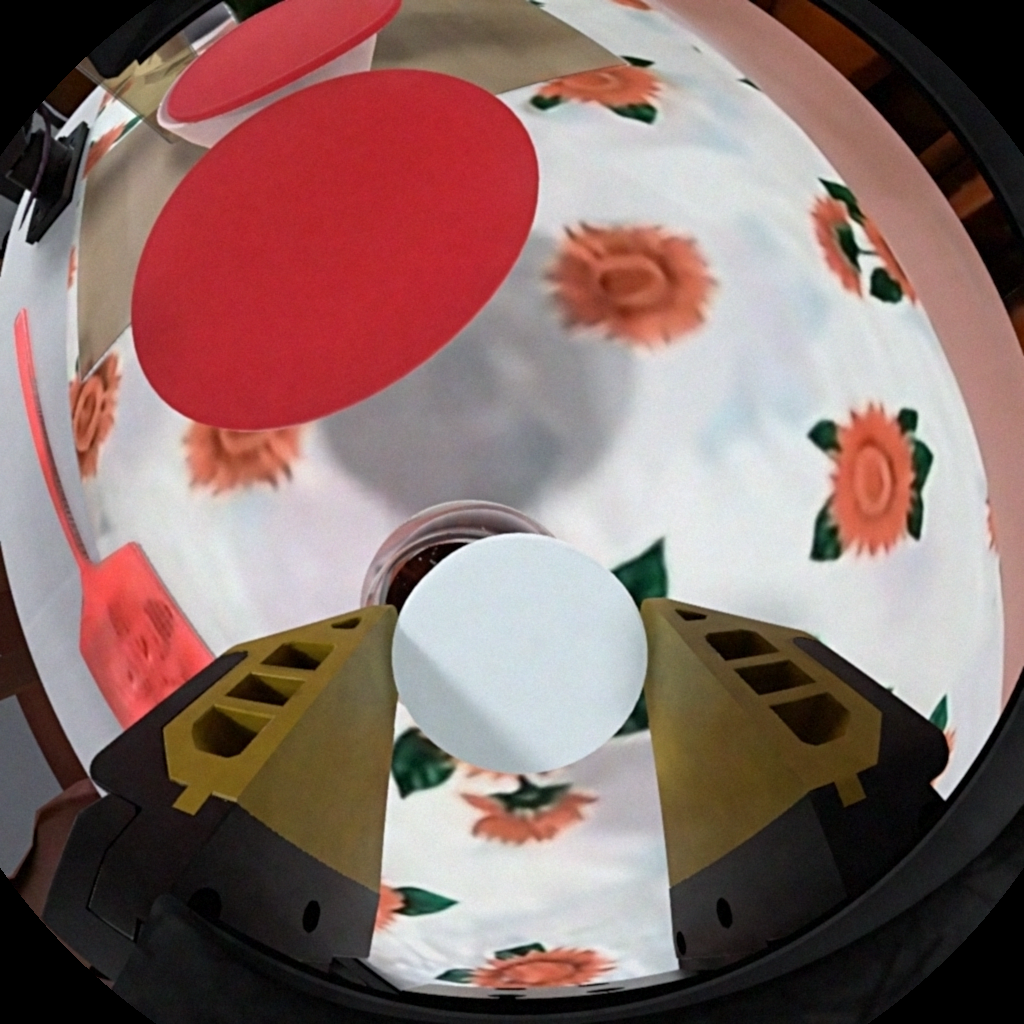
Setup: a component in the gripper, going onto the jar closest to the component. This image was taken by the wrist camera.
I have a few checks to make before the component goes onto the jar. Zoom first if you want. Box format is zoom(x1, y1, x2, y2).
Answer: zoom(200, 380, 750, 930)
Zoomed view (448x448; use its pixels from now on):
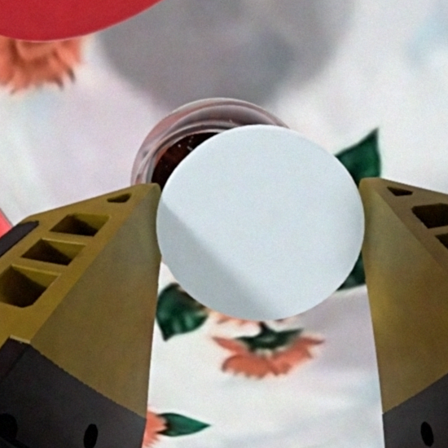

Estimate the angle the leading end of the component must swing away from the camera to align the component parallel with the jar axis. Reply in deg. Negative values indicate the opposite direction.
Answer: -1

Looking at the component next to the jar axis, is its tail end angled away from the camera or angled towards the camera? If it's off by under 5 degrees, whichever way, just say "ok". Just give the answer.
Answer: ok

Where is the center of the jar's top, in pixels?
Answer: (212, 210)

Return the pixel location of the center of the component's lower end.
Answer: (260, 222)

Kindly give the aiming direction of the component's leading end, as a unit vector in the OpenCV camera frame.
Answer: [0.01, -0.01, 1.00]

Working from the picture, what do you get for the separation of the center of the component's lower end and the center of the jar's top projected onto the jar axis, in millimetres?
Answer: 2.4 mm

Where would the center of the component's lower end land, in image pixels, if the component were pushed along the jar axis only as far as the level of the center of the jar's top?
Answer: (260, 219)

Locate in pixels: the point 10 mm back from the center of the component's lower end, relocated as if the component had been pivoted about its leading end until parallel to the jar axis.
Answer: (260, 234)

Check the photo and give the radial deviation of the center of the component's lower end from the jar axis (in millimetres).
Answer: 14.6 mm
